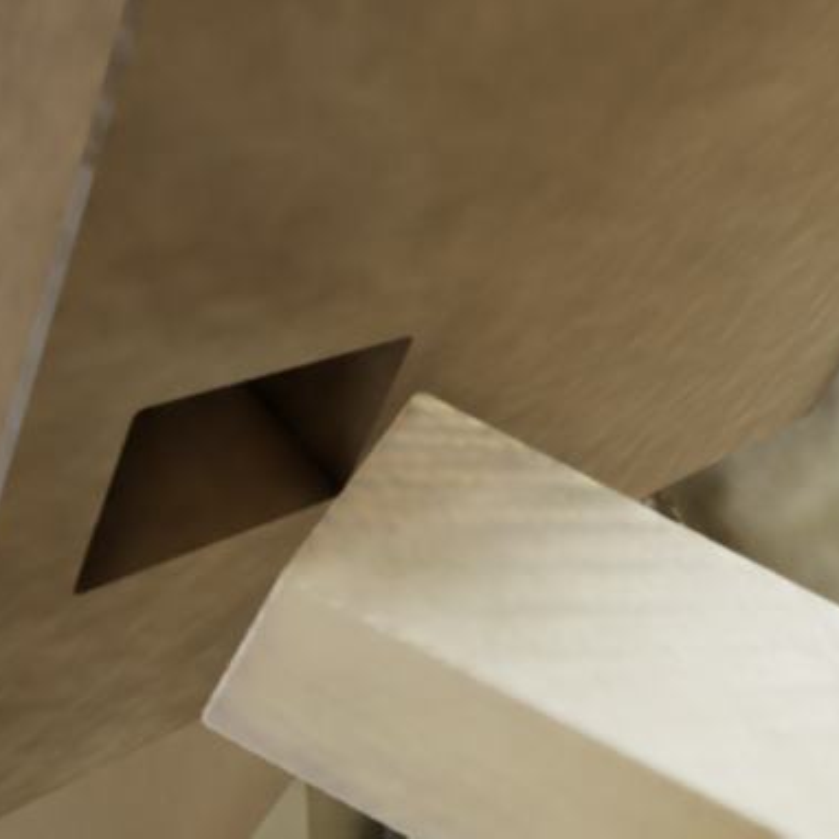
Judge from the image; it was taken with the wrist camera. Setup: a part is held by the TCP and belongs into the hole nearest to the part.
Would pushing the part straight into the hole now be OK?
No. Swing the part's back end 21° left and 18° towards the camera, pivoting on its leading end. Then guide it straight in.
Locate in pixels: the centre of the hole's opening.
(252, 458)
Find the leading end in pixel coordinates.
(309, 539)
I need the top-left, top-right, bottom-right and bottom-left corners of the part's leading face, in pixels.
(409, 380), (341, 521), (193, 723), (266, 563)
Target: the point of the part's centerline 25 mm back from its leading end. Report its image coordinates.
(743, 777)
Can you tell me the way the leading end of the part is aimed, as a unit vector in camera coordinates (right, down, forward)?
[-0.87, -0.48, -0.01]
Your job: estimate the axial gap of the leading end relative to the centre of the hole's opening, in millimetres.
5.5 mm
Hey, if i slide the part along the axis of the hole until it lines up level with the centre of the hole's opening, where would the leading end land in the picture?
(248, 464)
